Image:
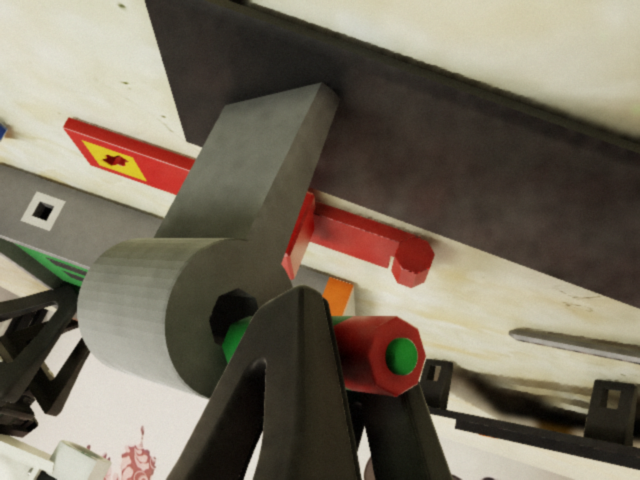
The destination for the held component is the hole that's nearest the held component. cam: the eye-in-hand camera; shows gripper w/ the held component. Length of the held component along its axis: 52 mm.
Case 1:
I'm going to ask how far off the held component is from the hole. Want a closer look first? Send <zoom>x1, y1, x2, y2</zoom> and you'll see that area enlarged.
<zoom>150, 220, 410, 480</zoom>
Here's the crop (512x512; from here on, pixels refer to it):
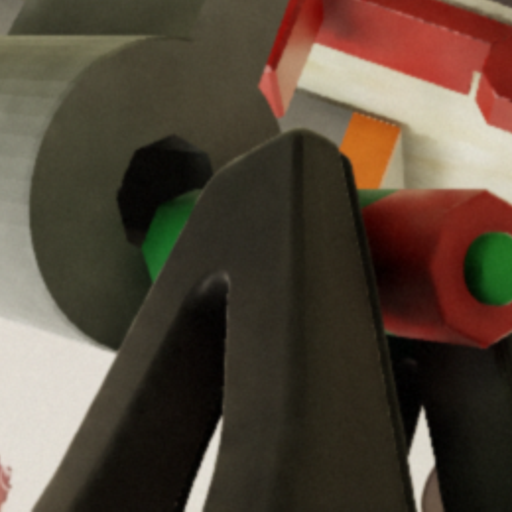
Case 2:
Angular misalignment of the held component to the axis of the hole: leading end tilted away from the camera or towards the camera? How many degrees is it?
away, 8°
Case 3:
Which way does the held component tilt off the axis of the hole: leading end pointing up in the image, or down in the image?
down
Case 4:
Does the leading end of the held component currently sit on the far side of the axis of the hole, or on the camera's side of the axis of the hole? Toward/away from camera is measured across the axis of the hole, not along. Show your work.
Leading end at (191, 247), hole at (168, 196)
Gap along the axis ≈ 0.9 mm
Pushed straight in, it lands at (186, 246)
Its miss has a component of 26.8 px away from the camera
Scale that way ≈ 7.26 px/mm
Offset = 26.8 / 7.26 = 3.7 mm
Answer: far side
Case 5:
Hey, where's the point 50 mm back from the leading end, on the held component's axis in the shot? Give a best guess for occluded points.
(489, 268)
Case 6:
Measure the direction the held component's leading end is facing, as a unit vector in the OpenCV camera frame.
[-0.57, 0.09, 0.81]
